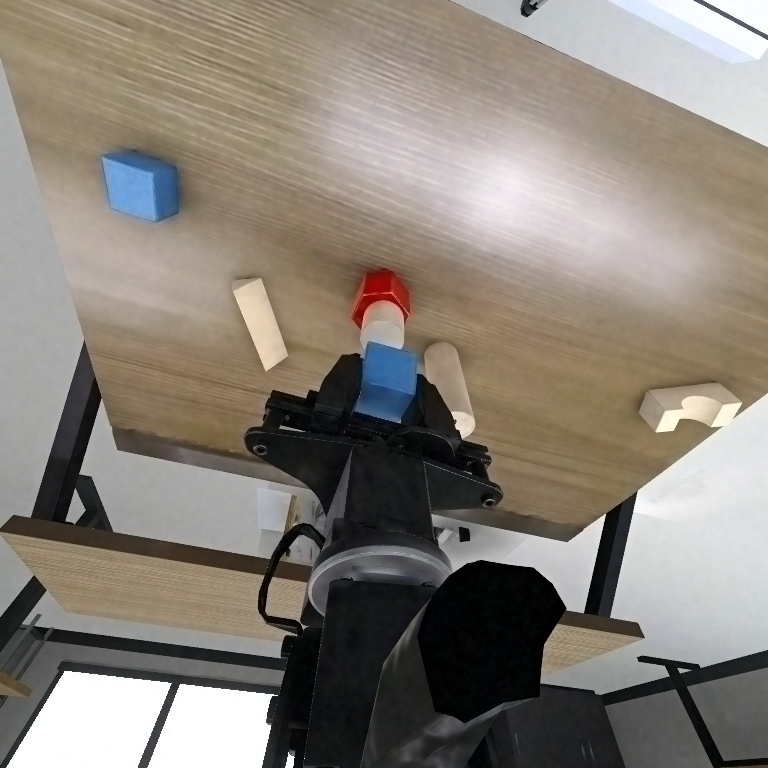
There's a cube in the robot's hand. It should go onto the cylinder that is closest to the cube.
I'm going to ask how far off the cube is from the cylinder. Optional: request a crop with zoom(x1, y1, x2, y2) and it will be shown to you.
zoom(330, 260, 500, 430)
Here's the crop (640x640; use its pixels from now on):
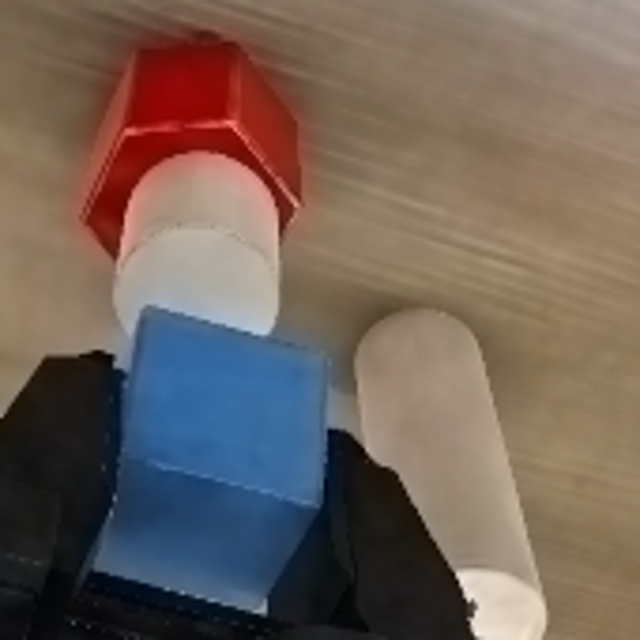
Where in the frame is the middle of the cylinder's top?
[196, 300]
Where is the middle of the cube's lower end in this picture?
[212, 386]
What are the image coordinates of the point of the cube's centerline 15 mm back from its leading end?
[201, 463]
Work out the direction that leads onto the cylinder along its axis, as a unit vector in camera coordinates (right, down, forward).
[0.04, -0.62, 0.78]
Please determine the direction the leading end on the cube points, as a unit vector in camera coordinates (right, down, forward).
[0.11, -0.78, 0.62]
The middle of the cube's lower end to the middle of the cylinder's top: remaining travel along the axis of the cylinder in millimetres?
32.9 mm
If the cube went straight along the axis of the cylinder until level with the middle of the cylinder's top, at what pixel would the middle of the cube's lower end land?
[219, 277]
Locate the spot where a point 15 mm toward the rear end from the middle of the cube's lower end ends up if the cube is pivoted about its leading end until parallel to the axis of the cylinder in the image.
[208, 447]
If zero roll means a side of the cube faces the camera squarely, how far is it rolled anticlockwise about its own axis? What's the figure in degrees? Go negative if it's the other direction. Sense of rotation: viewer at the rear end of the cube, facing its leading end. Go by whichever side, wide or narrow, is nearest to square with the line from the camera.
-10
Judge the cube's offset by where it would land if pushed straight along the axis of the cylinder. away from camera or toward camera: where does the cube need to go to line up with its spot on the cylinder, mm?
away from camera, 5.0 mm
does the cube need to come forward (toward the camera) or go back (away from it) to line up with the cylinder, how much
back, 5.0 mm
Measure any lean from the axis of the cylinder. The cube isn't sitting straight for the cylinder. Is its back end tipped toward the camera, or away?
Away
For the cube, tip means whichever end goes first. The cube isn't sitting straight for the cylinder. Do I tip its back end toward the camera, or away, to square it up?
Toward
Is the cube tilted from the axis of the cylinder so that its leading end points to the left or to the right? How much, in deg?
3° right
